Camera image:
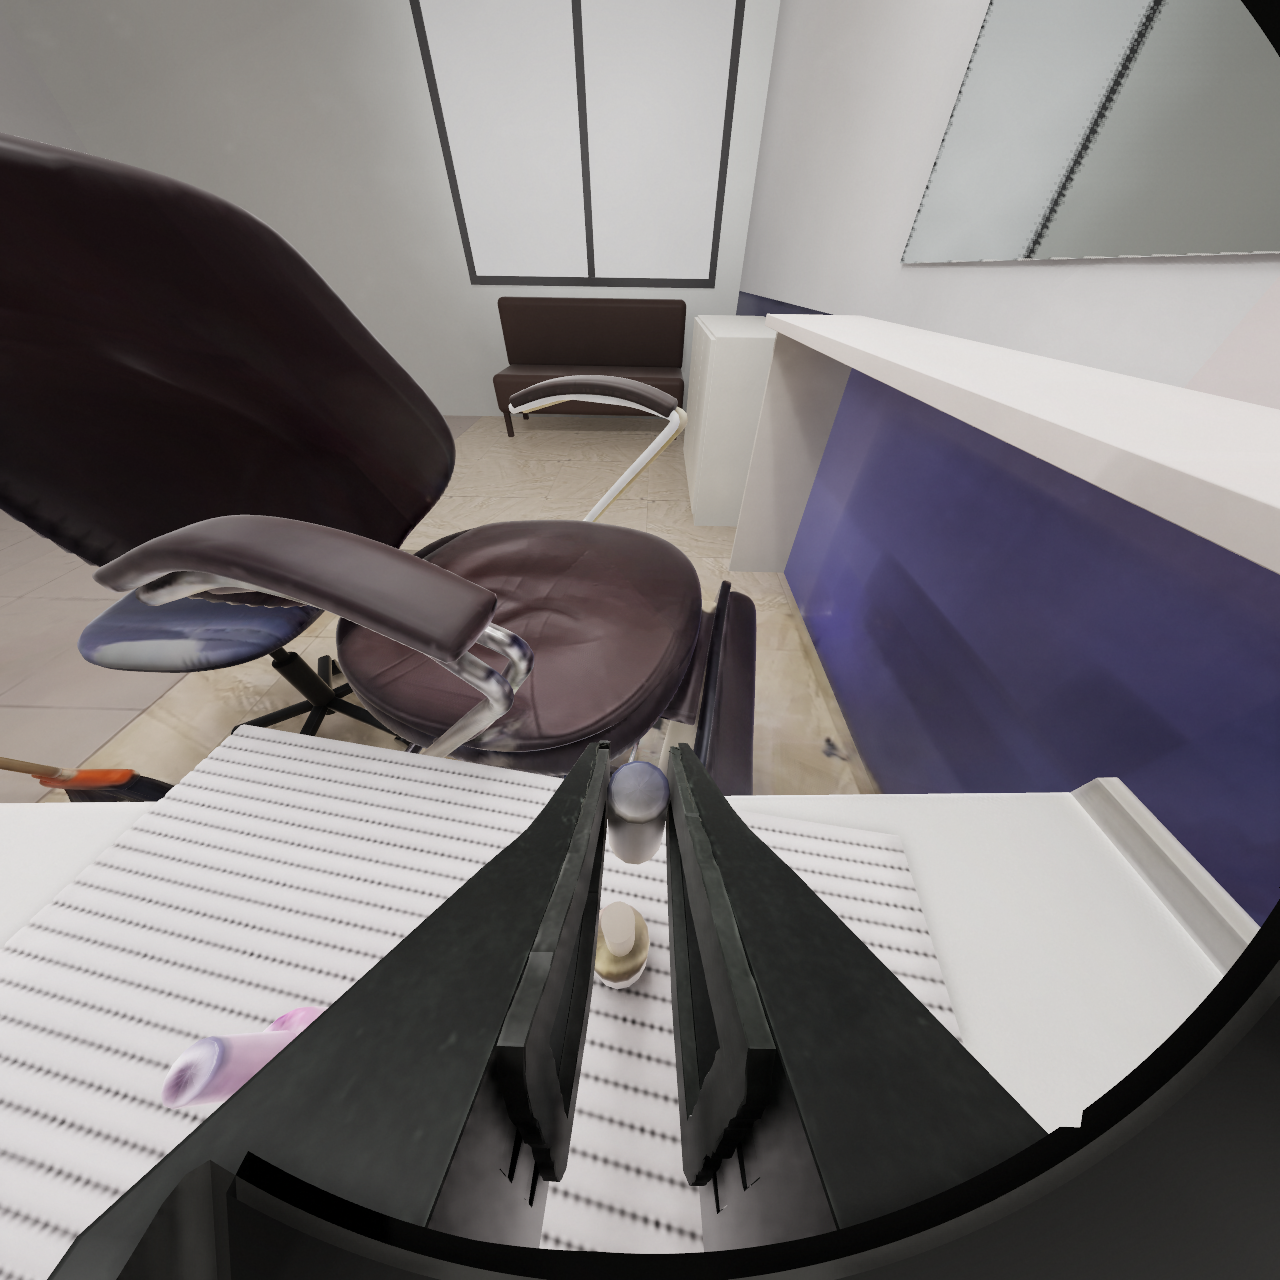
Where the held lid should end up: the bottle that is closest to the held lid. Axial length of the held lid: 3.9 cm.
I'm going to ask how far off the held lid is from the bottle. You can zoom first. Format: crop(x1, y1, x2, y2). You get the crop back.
crop(540, 740, 840, 1040)
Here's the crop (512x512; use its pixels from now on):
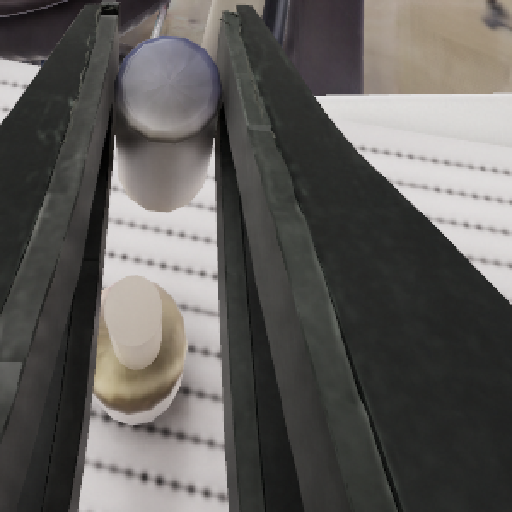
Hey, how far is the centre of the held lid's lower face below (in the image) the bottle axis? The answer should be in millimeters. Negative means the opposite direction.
-13.4
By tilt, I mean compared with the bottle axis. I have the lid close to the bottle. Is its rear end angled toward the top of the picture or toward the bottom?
Bottom
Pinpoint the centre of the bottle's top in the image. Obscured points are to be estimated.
(133, 309)
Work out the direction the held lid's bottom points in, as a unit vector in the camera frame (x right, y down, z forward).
[-0.03, 0.65, 0.76]
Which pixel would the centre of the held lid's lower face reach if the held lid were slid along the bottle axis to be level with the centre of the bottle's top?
(162, 234)
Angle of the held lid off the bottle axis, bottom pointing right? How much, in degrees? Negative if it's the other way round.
-1
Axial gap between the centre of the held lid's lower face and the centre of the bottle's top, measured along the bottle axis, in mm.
Hard to tell when looking along the axis: probably 41 to 58 mm. A look from the side would settle it.
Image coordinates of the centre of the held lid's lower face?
(162, 162)
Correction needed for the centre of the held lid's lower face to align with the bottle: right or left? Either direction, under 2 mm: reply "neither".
Left
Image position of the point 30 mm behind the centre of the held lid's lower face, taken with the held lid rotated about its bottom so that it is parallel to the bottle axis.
(163, 85)
